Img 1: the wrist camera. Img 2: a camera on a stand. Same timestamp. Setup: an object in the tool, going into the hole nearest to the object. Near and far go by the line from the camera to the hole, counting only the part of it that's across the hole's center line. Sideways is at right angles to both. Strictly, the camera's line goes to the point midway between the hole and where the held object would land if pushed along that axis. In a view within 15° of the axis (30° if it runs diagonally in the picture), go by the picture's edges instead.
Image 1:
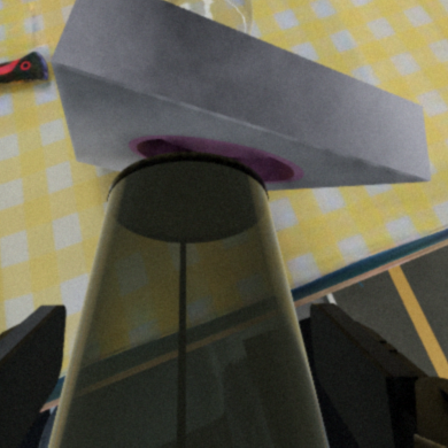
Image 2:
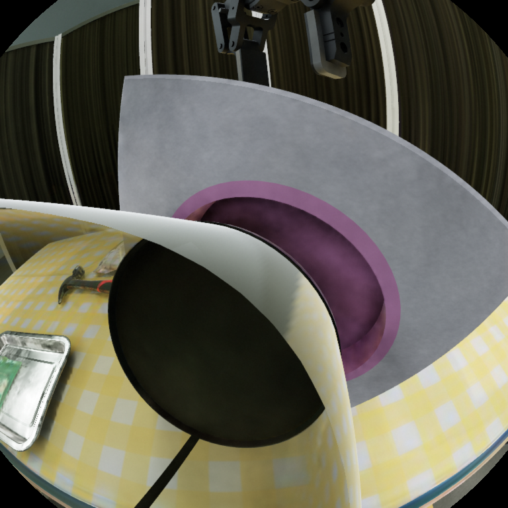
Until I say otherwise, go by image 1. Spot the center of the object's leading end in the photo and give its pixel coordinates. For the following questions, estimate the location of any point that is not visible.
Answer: (188, 201)
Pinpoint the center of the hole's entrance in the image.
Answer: (212, 164)
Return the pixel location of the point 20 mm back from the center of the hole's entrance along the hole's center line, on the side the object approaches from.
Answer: (206, 201)
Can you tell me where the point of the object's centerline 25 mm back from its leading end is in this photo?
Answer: (188, 250)
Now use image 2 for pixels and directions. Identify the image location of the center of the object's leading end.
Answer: (204, 353)
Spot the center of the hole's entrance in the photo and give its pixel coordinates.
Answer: (260, 315)
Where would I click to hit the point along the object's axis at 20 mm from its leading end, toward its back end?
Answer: (169, 387)
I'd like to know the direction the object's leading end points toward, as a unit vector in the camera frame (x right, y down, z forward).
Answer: [0.26, -0.07, 0.96]
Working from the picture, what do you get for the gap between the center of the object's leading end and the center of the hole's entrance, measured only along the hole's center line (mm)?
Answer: 21.6
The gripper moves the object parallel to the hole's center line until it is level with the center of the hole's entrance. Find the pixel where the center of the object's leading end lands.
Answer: (237, 311)
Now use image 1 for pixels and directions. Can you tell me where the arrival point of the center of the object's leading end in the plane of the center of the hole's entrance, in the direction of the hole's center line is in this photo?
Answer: (195, 161)
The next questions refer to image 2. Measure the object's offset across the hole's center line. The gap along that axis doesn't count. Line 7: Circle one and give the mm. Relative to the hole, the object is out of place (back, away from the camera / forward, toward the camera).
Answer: Back, away from the camera, 5.7 mm
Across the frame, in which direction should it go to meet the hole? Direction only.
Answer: right
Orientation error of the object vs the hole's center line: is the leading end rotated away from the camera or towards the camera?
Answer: away
